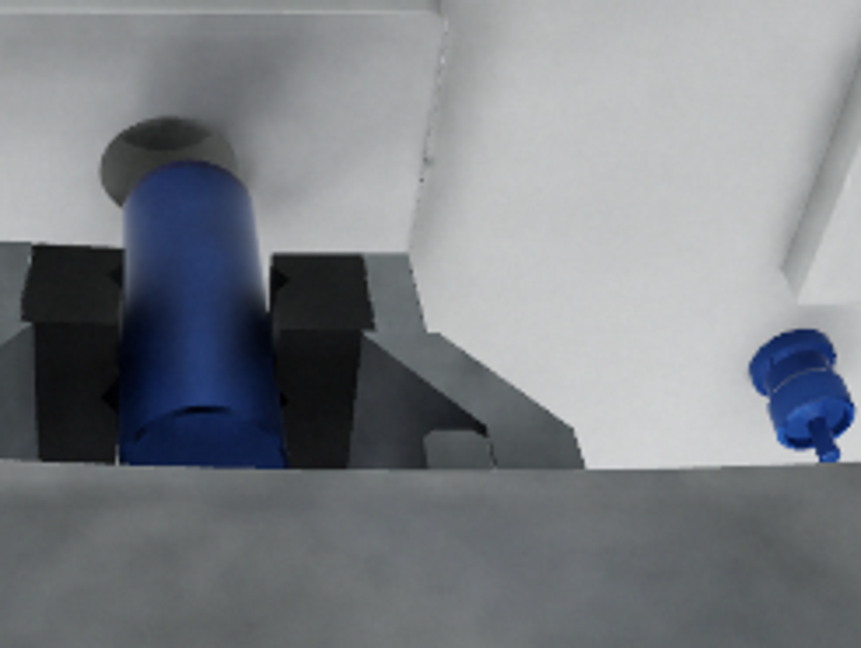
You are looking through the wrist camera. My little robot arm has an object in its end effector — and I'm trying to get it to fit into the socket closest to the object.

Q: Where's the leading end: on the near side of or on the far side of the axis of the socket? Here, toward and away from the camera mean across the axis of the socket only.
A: far side

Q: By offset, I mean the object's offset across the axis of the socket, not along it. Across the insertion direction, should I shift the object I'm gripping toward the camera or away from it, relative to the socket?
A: I should shift it toward the camera.

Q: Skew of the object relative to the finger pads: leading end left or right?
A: left

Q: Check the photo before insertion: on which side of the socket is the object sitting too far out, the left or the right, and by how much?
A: The right, 2 mm

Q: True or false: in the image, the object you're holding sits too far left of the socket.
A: False

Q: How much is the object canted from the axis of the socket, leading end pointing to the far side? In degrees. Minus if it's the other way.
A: 13

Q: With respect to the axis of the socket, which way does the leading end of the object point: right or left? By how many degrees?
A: 1° right
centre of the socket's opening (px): (169, 171)
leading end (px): (188, 216)
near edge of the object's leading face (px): (185, 157)
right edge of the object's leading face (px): (254, 212)
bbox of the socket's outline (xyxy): [101, 118, 237, 221]
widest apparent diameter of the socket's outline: 136 px
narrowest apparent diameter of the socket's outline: 103 px
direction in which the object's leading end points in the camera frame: [-0.04, -0.42, 0.91]
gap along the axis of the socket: 4 mm
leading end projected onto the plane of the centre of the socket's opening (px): (187, 194)
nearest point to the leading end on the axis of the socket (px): (170, 192)
